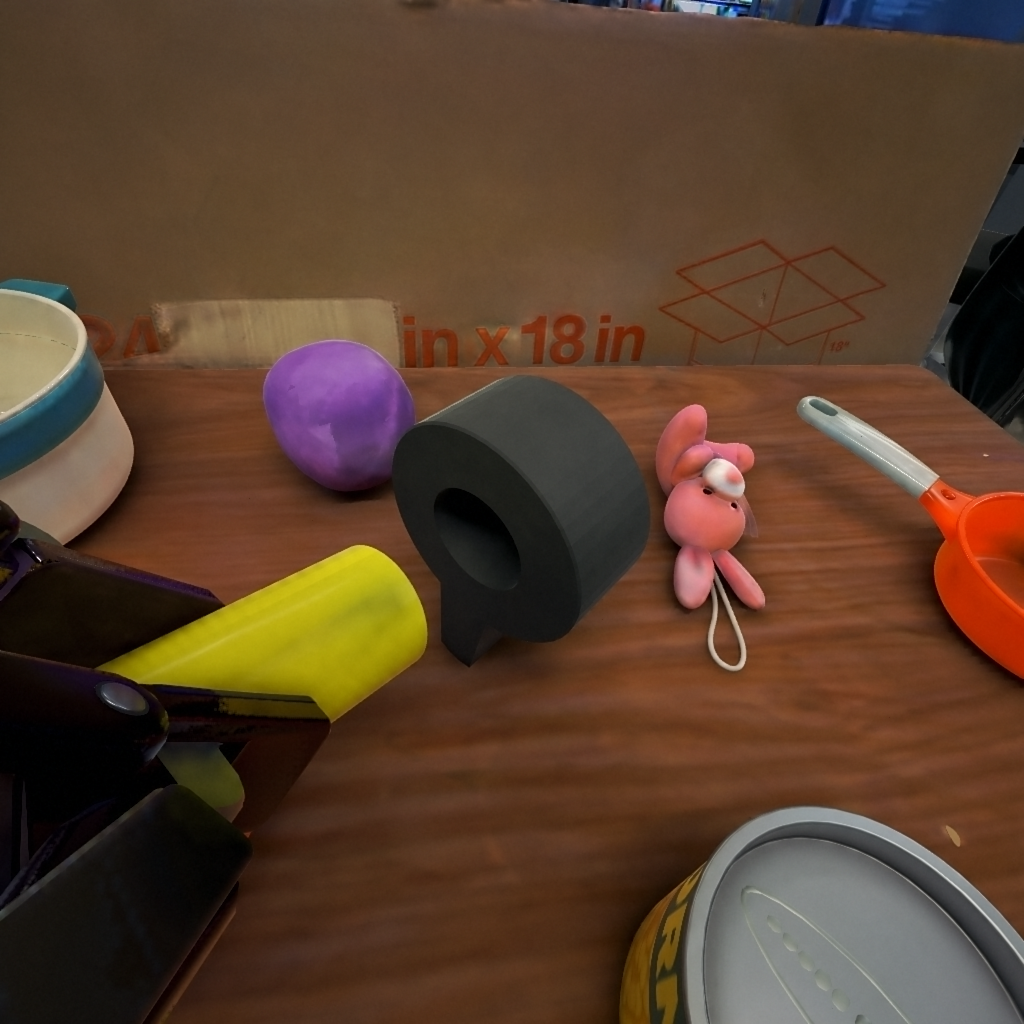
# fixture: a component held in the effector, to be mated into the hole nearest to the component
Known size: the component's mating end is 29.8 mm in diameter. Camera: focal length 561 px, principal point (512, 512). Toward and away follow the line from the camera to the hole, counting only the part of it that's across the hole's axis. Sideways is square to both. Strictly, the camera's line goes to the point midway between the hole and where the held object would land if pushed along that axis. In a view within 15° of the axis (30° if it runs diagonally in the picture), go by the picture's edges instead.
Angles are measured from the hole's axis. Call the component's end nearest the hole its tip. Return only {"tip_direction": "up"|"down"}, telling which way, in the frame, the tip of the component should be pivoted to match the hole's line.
{"tip_direction": "up"}

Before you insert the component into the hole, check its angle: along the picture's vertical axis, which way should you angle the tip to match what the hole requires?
Up

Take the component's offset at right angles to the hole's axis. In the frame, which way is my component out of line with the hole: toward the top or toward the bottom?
top

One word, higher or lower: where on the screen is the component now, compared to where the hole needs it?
higher

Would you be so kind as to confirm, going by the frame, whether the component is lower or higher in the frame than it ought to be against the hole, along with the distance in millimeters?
Higher, 1.3 mm

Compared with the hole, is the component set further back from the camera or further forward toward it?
Further forward

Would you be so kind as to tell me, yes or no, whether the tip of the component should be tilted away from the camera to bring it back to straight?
No

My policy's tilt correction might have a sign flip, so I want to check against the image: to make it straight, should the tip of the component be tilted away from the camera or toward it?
The tip should be tilted toward the camera.

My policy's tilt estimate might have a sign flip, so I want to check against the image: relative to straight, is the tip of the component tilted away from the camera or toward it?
The tip is tilted away from the camera.
